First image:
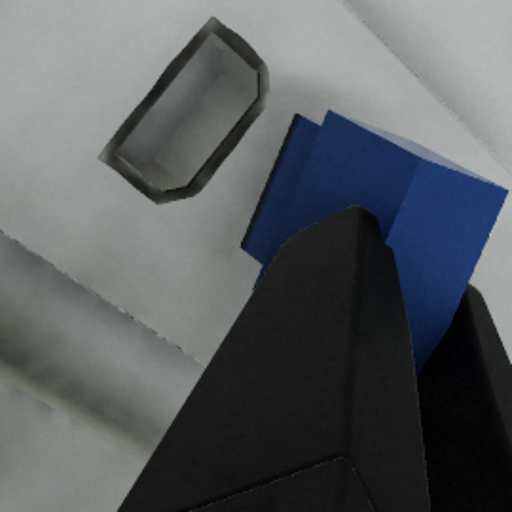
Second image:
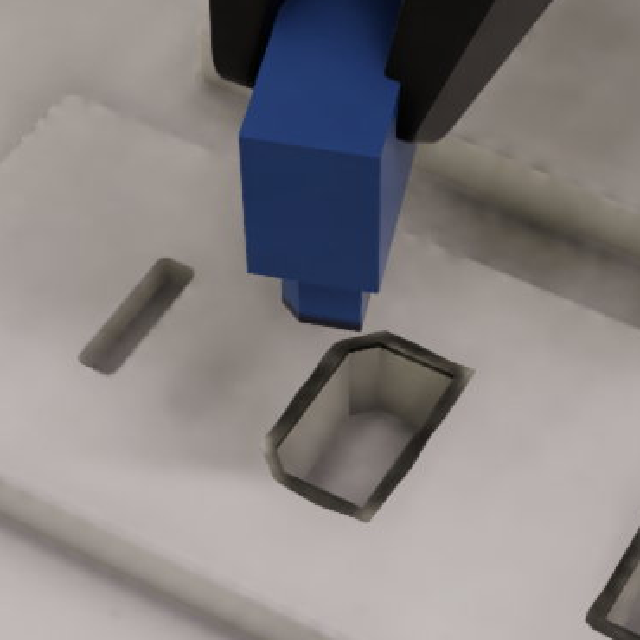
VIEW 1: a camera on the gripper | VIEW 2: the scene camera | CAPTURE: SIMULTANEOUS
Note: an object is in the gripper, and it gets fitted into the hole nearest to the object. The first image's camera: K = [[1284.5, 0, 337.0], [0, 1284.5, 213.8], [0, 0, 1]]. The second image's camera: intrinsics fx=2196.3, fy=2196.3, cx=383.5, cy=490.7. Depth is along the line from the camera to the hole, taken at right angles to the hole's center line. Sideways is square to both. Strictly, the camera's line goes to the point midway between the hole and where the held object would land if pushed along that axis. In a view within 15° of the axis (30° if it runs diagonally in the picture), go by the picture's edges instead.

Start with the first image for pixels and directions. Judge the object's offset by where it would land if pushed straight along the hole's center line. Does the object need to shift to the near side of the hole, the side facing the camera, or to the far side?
near
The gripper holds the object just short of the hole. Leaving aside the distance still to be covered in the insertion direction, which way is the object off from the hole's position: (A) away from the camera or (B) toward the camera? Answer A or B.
A
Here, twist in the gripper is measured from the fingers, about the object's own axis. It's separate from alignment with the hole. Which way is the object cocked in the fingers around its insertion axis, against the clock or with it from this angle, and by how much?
Against the clock, 14°
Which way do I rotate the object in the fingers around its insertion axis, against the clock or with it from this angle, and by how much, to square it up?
With the clock, 14°
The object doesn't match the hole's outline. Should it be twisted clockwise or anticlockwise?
clockwise
